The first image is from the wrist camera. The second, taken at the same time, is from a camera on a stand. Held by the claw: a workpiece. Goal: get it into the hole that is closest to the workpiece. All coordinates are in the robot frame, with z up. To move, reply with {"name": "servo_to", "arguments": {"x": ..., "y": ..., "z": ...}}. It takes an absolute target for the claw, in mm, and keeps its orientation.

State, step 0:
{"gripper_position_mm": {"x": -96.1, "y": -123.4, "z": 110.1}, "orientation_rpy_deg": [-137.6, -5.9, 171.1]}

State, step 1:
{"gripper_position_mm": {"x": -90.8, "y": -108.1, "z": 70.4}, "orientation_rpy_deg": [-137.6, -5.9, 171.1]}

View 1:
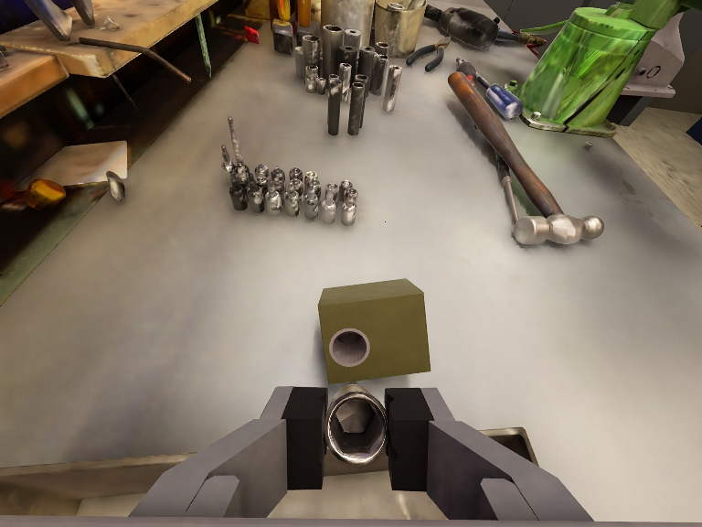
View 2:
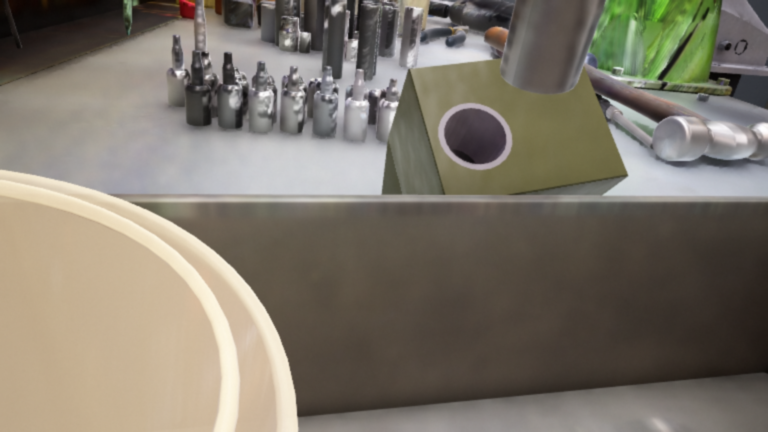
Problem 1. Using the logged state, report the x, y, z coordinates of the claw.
{"x": -90.8, "y": -108.1, "z": 70.4}
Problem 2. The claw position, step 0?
{"x": -96.1, "y": -123.4, "z": 110.1}
